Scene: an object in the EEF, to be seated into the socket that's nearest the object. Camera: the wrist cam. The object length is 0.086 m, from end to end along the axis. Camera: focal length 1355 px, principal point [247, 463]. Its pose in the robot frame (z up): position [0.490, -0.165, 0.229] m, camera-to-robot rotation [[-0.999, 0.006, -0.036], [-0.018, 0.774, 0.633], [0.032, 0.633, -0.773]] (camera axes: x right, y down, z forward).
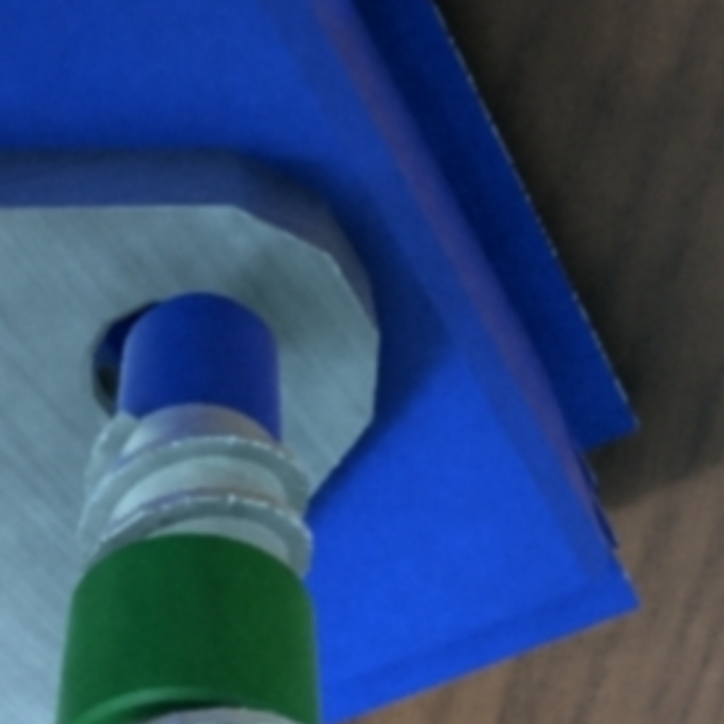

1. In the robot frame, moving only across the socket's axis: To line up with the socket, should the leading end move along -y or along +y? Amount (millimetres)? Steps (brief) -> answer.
Move right ≈ -2.4 mm, along [-1.00, 0.01, 0.00]
Move to the far side ≈ 14.3 mm, along [0.01, 1.00, 0.00]
y: -2.4 × 0.01 + 14.3 × 1.0 = 14.3 mm
Answer: +y, 14.3 mm

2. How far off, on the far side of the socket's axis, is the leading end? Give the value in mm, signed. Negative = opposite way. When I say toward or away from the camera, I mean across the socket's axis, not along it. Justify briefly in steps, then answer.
Leading end at [201, 343], socket at [180, 382]
Gap along the axis ≈ 12.8 mm
Pushed straight in, it lands at [201, 277]
Its miss has a component of 105.2 px to the near side
Scale that way ≈ 7.34 px/mm
Offset = 105.2 / 7.34 = 14.3 mm
Answer: -14.3

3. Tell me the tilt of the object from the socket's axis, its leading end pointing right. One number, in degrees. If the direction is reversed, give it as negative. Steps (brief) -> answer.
Leading end at [201, 343]
30 mm back along its center line: [194, 544]
If it were straight, that would be at [203, 540]
The difference has a component of 8.9 px left
At about 11.61 px/mm, that's 8.9 / 11.61 = 0.8 mm
Its tail end leans asin(0.8 / 30) = 2° that way, so its leading end points right
Answer: 2

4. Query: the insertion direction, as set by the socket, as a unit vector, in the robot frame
[0.00, 0.00, -1.00]

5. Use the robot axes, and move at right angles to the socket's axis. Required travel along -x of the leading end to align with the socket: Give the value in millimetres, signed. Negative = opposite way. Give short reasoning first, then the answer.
Move right ≈ -2.4 mm, along [-1.00, 0.01, 0.00]
Move to the far side ≈ 14.3 mm, along [0.01, 1.00, 0.00]
x: -2.4 × -1.0 + 14.3 × 0.01 = 2.5 mm
Answer: -2.5

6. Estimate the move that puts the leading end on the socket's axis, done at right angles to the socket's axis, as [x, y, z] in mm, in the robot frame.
[2.5, 14.3, 0.0]

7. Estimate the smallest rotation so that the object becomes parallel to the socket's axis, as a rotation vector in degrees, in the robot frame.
[1, -1, 0]

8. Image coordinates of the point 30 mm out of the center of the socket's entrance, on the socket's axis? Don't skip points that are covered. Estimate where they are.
[178, 558]

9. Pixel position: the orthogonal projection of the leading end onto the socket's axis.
[179, 451]

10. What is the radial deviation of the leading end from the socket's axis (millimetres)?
14.5 mm
